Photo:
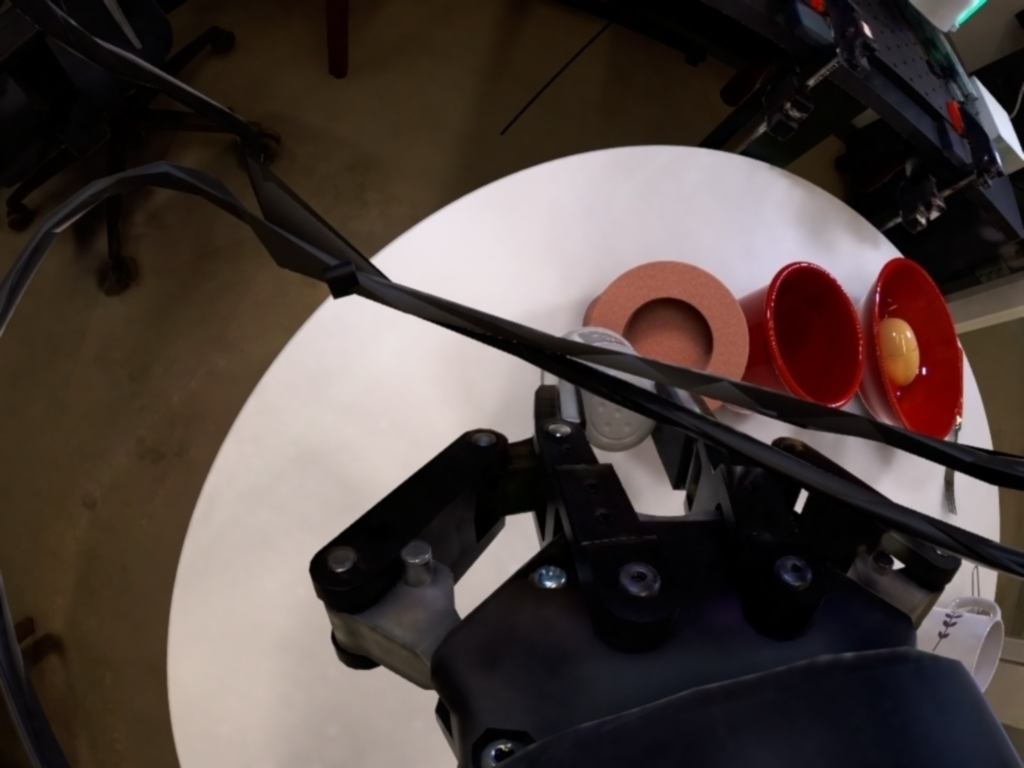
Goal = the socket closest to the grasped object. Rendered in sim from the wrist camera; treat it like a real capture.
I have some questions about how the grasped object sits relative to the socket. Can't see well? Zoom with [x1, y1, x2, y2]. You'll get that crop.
[420, 210, 800, 590]
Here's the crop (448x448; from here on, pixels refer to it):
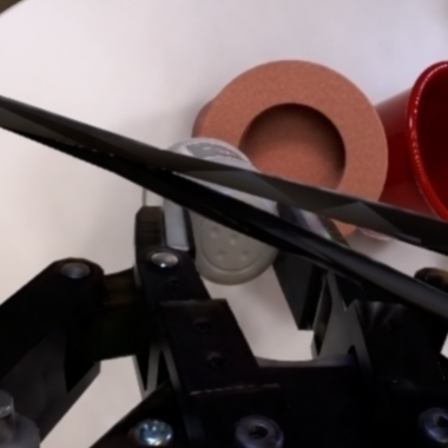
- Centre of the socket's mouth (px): [291, 158]
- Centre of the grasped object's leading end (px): [200, 196]
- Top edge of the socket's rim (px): [293, 102]
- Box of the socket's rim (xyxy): [237, 103, 345, 211]
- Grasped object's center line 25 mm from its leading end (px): [209, 207]
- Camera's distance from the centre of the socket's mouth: 26.8 cm
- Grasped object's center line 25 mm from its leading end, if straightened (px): [184, 211]
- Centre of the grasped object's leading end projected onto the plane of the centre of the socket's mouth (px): [223, 175]

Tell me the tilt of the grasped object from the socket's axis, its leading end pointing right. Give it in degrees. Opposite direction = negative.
-20

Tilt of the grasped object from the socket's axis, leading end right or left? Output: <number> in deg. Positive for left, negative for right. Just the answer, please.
20

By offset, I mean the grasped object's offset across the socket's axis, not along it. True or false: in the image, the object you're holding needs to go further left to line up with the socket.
False

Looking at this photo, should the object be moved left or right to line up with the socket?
It should be moved right.

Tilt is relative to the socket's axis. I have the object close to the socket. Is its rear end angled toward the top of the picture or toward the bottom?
Top

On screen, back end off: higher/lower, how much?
Higher, 4°

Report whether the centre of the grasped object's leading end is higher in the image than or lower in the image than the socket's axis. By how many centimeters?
1.0 cm lower

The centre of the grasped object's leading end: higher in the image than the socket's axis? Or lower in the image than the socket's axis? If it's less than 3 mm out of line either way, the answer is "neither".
Lower
